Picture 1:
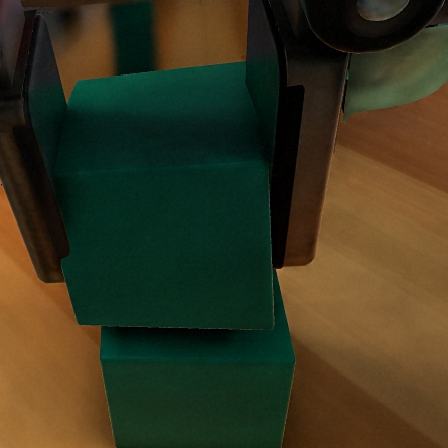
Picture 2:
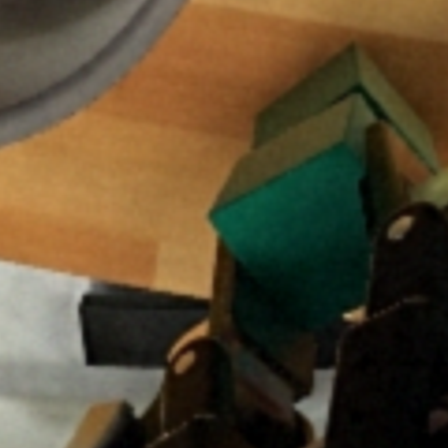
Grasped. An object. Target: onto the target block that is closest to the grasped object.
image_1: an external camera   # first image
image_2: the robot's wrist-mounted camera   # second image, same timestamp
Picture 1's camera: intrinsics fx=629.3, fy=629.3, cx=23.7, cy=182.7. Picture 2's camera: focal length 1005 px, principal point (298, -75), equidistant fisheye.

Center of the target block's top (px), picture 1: (188, 286)
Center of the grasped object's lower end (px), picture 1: (176, 264)
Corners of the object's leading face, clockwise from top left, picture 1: (104, 214), (264, 208), (274, 332), (76, 327)
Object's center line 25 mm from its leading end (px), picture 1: (158, 137)
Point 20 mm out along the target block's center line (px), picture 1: (187, 200)
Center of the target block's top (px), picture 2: (347, 175)
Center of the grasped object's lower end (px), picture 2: (335, 183)
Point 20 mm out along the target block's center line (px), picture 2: (351, 219)
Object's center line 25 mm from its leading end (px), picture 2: (320, 236)
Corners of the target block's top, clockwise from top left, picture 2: (247, 164), (361, 82), (446, 185), (334, 262)
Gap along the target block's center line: 3.9 mm
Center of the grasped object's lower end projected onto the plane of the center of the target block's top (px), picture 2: (335, 175)
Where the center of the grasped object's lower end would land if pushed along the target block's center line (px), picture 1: (176, 279)
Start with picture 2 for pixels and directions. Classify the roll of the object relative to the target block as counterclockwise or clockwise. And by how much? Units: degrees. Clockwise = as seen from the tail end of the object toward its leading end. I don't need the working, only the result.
Clockwise, 5°
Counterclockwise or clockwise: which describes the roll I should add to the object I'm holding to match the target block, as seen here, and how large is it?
Counterclockwise, 5°.
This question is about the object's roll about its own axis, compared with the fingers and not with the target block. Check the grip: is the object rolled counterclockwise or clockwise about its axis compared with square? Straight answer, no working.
Clockwise
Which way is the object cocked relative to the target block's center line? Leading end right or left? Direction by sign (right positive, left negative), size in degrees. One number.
7
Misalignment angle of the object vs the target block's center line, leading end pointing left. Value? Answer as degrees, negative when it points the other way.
-7
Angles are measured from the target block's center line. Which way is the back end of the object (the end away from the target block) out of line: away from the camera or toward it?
Toward it
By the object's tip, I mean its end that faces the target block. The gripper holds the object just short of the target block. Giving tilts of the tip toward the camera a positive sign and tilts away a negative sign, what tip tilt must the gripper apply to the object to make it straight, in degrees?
+3°
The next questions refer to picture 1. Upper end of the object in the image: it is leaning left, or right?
left
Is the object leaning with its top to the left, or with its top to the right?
Top to the left
